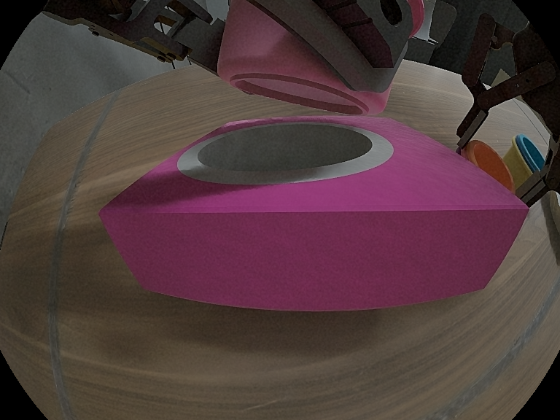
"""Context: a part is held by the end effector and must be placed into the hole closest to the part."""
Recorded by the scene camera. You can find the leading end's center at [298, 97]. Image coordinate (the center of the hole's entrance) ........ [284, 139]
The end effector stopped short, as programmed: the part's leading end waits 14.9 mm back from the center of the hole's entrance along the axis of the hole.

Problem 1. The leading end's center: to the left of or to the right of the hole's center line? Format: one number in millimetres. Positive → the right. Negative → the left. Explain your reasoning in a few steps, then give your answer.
Leading end at [298, 97], hole at [284, 139]
Gap along the axis ≈ 14.9 mm
Pushed straight in, it lands at [301, 138]
Its miss has a component of 17.2 px to the right
Scale that way ≈ 2.75 px/mm
Offset = 17.2 / 2.75 = 6.3 mm
Final answer: 6.3

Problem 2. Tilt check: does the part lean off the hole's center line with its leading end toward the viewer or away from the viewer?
Toward

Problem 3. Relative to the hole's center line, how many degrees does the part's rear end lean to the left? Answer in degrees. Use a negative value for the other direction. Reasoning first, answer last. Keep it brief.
Leading end at [298, 97]
10 mm back along its center line: [304, 71]
If it were straight, that would be at [296, 69]
The difference has a component of 8.3 px to the right
At about 2.93 px/mm, that's 8.3 / 2.93 = 2.8 mm
Its rear end leans asin(2.8 / 10) = 16° that way, so its leading end points to the left
Final answer: -16
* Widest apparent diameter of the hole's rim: 176 px
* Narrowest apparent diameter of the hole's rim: 46 px
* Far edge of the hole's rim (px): [285, 124]
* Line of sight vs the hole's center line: 77 degrees
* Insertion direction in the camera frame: [0.08, 0.84, 0.53]
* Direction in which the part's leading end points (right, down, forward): [-0.21, 0.90, 0.38]
